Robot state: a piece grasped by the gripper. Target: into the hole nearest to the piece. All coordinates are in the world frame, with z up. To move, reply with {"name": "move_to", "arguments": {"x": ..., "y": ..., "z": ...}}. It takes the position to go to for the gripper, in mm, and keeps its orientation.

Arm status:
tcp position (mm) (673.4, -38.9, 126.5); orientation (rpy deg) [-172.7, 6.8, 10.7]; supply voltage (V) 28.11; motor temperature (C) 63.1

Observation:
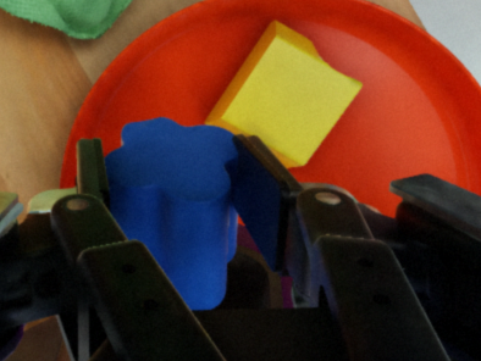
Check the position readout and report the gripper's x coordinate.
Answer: 673.4 mm
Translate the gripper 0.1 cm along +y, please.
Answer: {"name": "move_to", "arguments": {"x": 673.4, "y": -37.9, "z": 126.5}}
